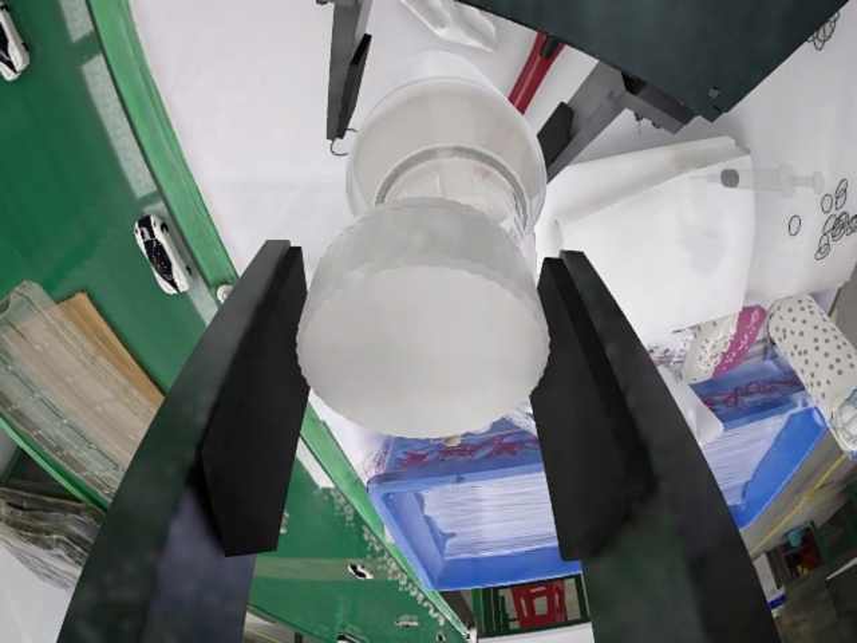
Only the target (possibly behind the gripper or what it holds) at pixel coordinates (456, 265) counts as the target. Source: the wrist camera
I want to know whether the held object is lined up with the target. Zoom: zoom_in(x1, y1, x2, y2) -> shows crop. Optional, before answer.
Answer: zoom_in(230, 60, 570, 400)
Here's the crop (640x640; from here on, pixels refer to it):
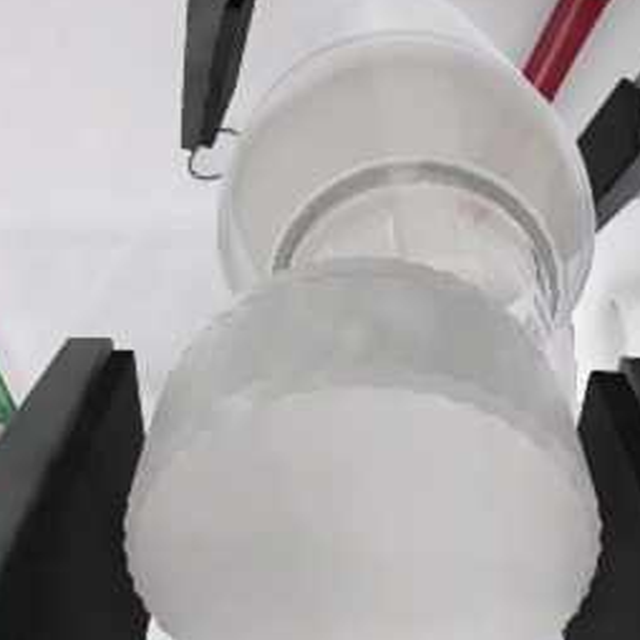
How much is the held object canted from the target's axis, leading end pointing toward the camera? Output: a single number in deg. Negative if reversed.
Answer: 1
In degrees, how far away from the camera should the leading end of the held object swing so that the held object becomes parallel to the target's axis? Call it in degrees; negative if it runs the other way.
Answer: 1
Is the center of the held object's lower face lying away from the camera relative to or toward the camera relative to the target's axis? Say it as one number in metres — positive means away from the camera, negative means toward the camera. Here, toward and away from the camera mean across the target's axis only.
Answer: -0.0050
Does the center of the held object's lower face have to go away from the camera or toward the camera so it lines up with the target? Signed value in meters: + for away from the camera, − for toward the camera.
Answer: 0.0050
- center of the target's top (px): [425, 385]
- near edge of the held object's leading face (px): [344, 254]
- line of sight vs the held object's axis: 37°
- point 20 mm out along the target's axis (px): [438, 497]
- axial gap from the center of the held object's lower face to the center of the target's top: 0.0168 m
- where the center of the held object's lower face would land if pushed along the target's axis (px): [362, 351]
